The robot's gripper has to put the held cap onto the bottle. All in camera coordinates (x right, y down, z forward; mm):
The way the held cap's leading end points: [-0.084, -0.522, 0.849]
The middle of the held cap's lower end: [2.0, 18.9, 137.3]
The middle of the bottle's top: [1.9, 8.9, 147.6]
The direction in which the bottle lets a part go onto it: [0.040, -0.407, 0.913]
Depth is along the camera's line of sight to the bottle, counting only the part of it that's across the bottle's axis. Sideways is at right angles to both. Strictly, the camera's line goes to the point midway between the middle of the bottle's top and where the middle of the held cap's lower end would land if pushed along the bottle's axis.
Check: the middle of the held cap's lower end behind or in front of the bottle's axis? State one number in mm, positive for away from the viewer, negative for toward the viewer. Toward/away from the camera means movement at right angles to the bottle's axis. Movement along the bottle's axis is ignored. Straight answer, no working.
5
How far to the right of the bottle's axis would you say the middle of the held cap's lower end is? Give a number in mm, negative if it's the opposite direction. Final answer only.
1
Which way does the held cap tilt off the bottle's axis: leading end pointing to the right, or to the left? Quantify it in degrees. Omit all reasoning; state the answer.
7 deg left
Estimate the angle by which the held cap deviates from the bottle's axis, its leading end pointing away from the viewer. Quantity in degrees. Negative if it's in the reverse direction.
-7
